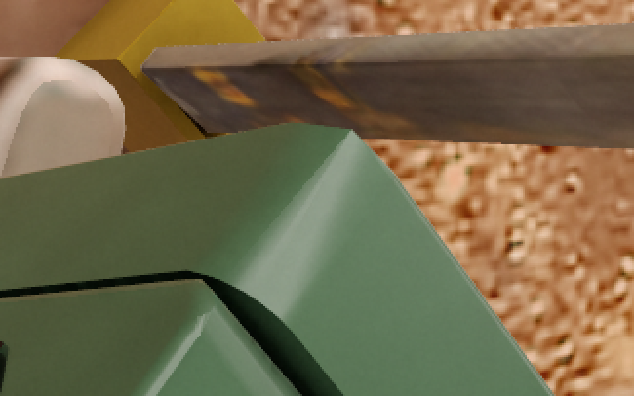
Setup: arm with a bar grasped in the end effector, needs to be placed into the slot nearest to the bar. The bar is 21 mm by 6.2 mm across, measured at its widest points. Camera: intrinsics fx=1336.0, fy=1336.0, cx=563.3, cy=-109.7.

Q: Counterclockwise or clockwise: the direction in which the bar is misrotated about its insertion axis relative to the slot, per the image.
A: counterclockwise

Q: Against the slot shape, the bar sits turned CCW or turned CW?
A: CCW

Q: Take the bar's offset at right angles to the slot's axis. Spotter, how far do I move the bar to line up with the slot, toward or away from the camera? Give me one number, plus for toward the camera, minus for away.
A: -3.0 mm

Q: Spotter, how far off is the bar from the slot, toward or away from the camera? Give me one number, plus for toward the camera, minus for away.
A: +3.0 mm

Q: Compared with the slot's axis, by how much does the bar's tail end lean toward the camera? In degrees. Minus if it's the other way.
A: 1

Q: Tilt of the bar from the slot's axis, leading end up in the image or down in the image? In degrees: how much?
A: 0 deg

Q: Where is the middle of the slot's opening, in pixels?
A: [192, 97]

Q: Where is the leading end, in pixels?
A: [184, 90]

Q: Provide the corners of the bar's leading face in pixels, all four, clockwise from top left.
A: [158, 44], [228, 110], [210, 134], [138, 68]

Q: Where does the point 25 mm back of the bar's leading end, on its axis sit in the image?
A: [251, 89]

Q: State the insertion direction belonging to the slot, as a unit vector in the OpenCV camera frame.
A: [-0.72, 0.11, 0.69]

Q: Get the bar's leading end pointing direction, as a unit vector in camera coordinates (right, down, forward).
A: [-0.70, 0.11, 0.70]

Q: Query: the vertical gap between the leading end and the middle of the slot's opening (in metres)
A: 0.0018

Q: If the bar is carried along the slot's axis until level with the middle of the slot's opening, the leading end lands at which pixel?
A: [180, 90]

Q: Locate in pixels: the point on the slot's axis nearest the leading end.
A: [197, 97]

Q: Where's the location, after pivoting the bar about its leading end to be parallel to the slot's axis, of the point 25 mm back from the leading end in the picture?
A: [254, 89]
